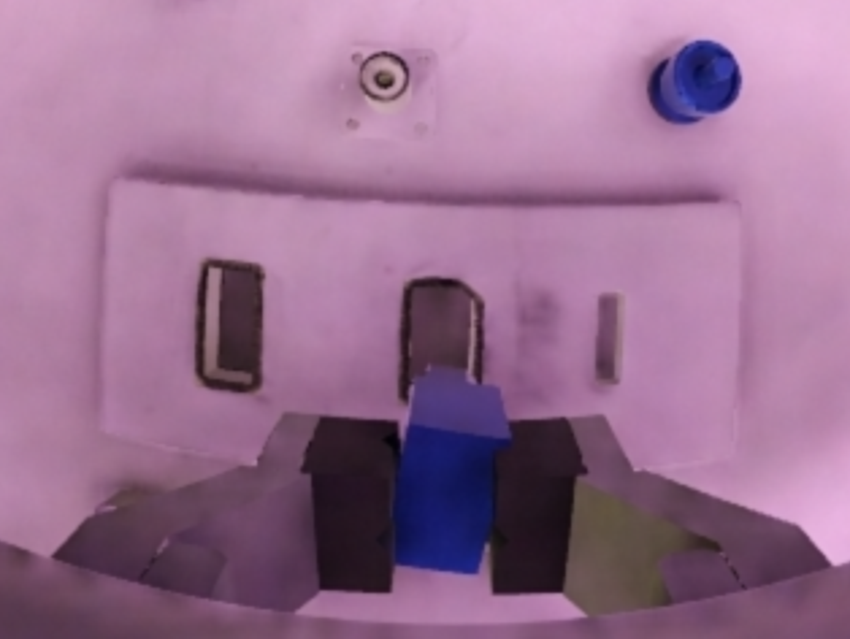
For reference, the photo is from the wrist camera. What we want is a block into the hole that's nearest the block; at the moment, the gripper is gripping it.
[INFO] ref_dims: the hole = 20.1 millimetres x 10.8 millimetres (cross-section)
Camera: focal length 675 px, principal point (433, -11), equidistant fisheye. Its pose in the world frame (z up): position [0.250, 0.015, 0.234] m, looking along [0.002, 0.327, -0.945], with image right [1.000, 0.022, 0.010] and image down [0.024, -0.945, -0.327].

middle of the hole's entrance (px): (441, 344)
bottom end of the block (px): (444, 413)
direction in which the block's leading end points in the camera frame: [0.02, 0.18, 0.98]
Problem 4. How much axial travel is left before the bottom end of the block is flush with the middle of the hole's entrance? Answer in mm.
Unclear when looking along the axis: about 9 to 22 mm. A side view would help.
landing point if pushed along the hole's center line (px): (442, 392)
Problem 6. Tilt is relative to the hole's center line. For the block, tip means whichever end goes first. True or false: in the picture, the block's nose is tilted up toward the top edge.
True
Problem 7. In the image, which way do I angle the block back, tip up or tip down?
Tip down
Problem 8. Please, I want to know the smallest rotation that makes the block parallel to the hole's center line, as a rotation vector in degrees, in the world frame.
[-9, 2, 0]
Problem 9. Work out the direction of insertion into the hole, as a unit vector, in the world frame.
[0.00, 0.00, -1.00]
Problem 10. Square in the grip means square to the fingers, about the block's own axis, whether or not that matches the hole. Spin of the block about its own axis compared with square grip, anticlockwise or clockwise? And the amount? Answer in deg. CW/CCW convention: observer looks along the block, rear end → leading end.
clockwise, 9°
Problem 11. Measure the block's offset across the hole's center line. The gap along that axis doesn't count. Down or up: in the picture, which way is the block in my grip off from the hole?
down
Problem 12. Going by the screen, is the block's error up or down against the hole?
The error is down on the screen.
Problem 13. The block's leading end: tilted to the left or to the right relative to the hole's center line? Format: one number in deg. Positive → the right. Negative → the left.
2
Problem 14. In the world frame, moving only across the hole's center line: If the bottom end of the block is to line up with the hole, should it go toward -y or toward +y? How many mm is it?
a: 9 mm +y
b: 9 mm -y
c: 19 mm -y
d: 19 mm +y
a
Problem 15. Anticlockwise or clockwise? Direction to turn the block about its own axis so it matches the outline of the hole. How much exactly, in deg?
anticlockwise, 7°
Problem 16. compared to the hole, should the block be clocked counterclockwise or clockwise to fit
counterclockwise
